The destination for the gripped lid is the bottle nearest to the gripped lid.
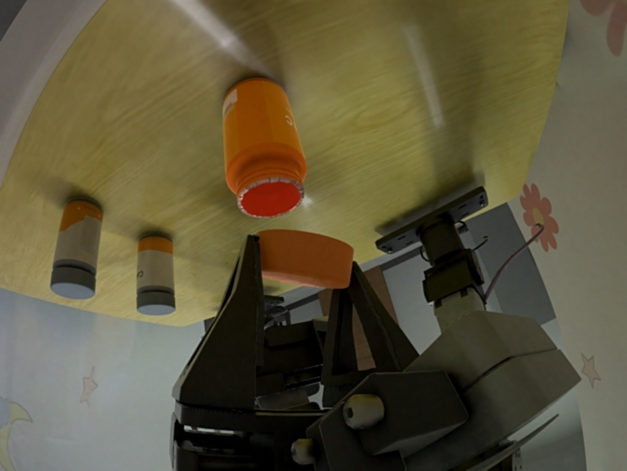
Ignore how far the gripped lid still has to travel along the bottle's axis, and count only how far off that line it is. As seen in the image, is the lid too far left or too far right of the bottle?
Too far right

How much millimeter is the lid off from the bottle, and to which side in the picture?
12.5 mm to the right

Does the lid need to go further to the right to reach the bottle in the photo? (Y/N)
N

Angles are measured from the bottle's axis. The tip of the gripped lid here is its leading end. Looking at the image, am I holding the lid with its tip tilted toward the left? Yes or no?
No

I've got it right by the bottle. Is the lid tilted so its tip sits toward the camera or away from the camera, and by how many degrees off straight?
Tip toward the camera, 12°

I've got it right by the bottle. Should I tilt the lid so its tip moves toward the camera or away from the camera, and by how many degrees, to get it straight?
Tip away from the camera, 12°

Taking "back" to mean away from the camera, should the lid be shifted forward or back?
back
